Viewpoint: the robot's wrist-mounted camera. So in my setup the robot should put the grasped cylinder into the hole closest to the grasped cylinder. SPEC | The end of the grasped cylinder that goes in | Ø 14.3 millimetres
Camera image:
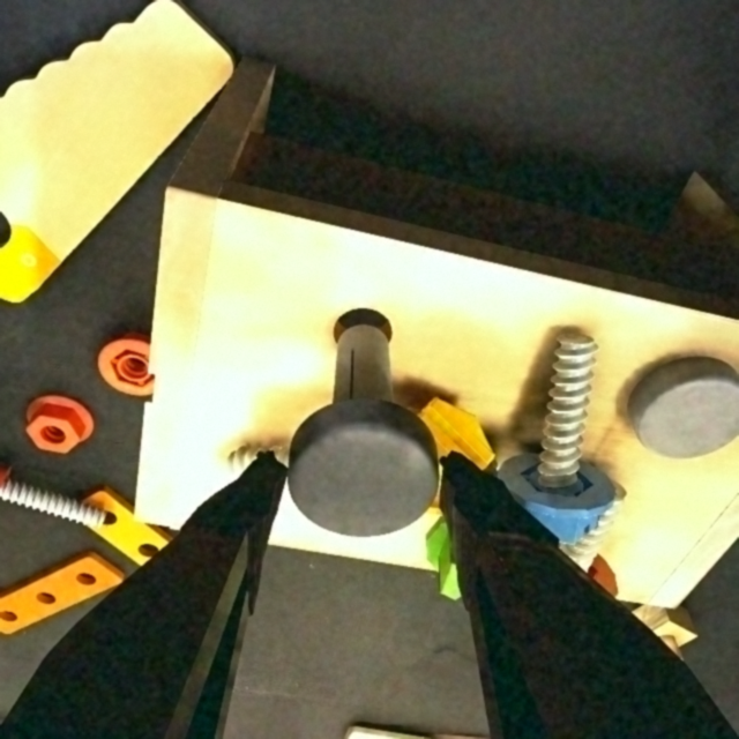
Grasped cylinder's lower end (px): (363, 346)
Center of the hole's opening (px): (362, 333)
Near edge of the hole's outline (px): (362, 308)
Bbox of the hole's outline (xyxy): [333, 308, 391, 356]
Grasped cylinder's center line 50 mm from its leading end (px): (363, 471)
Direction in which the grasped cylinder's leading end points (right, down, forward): [-0.01, -0.57, 0.82]
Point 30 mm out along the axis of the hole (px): (363, 403)

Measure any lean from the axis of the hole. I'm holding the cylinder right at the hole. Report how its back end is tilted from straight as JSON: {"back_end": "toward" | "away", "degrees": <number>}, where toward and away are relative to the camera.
{"back_end": "toward", "degrees": 3}

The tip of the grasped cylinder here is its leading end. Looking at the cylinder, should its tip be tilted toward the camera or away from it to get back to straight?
toward

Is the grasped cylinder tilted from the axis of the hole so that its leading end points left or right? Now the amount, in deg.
0 deg

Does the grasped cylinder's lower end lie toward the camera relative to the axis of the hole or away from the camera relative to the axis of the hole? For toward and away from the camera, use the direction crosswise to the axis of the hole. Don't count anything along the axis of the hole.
Away
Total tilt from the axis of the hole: 3 deg
